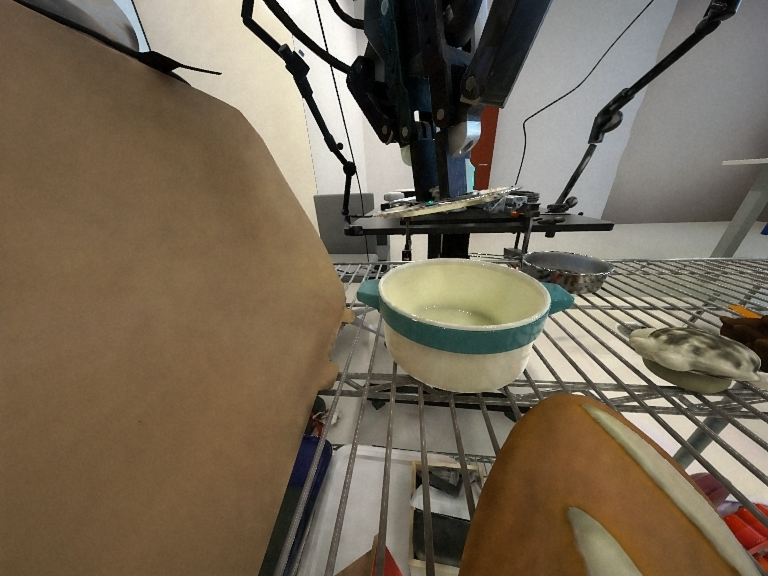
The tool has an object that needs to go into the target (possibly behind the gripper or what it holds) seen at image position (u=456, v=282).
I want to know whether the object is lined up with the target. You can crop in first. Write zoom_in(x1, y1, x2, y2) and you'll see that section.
zoom_in(250, 60, 660, 470)
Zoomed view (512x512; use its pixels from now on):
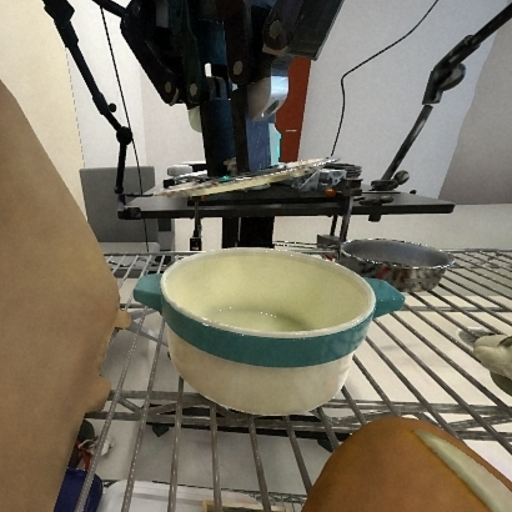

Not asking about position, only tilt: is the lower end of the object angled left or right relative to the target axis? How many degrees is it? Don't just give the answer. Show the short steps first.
Lower end at (239, 182)
10 mm back along its center line: (237, 164)
If it were straight, that would be at (240, 163)
The difference has a component of 2.9 px left
At about 1.84 px/mm, that's 2.9 / 1.84 = 1.6 mm
Its top leans asin(1.6 / 10) = 9° that way, so its lower end points right
Final answer: Right, 9°

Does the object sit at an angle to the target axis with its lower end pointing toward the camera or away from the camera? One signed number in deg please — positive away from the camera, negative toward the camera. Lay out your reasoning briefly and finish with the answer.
If it were straight, the object would be seen about 84° from end-on
It's seen about 87° from end-on
Its top leans 87 - 84 = 3° away from the camera, so its lower end points toward the camera
Final answer: -3

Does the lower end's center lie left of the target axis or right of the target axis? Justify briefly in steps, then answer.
Lower end at (239, 182), target at (257, 277)
Gap along the axis ≈ 57.7 mm
Pushed straight in, it lands at (233, 275)
Its miss has a component of 23.7 px left
Scale that way ≈ 1.59 px/mm
Offset = 23.7 / 1.59 = 14.9 mm
Final answer: Left

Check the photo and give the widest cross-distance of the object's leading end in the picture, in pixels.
162 px

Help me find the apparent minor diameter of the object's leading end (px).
10 px

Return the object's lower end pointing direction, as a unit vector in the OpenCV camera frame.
[0.19, 0.92, 0.35]

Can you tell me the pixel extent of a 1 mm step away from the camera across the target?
0.6

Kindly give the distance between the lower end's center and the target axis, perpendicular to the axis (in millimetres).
14.9 mm
